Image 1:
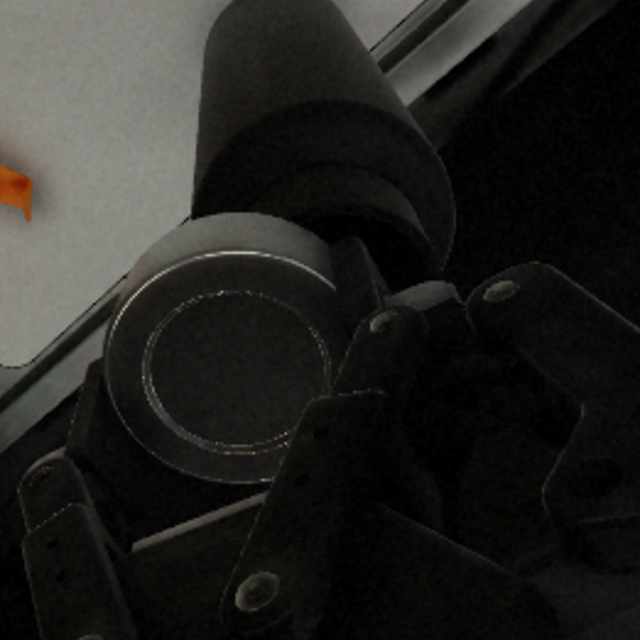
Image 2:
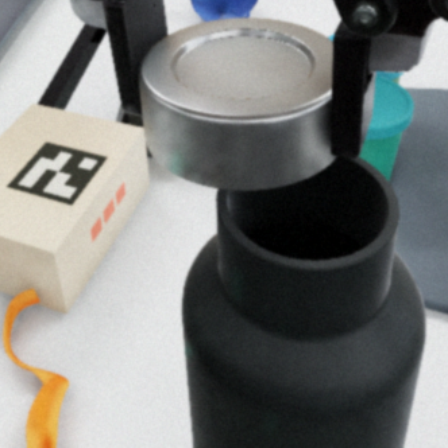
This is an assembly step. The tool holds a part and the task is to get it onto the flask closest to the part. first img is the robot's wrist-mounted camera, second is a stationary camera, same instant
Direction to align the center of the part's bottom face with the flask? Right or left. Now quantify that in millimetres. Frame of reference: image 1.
Right, 23.3 mm

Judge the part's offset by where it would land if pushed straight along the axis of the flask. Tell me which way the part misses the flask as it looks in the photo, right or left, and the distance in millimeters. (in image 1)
Left, 23.3 millimeters

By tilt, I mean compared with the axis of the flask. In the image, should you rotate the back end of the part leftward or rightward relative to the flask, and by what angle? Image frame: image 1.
Rightward, 3°

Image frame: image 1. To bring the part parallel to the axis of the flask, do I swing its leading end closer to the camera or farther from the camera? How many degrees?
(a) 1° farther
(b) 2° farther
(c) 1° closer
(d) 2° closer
d

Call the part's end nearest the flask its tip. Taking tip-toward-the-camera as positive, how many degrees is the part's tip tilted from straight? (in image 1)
-2 degrees

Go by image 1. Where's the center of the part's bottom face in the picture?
(239, 329)

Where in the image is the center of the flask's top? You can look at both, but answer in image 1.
(338, 299)

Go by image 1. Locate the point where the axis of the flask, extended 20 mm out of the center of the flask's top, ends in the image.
(349, 341)

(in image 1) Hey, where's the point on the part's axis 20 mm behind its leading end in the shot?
(236, 372)

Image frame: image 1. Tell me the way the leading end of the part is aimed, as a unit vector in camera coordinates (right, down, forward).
[0.10, -0.48, 0.87]

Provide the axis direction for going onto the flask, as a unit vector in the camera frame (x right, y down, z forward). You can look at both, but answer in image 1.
[0.05, -0.51, 0.86]

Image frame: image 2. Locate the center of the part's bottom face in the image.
(243, 128)

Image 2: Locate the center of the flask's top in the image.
(306, 198)

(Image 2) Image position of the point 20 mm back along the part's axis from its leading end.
(242, 66)

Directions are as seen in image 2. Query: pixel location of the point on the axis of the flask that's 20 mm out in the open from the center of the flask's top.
(309, 140)

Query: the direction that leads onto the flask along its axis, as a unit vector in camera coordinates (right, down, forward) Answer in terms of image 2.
[0.06, 0.84, 0.53]

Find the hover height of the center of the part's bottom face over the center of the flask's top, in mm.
11.1 mm

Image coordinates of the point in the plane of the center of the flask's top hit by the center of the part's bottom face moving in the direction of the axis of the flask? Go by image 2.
(244, 158)

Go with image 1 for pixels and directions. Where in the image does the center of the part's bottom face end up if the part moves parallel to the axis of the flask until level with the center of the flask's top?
(238, 307)

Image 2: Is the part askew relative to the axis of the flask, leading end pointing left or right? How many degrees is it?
Right, 1°
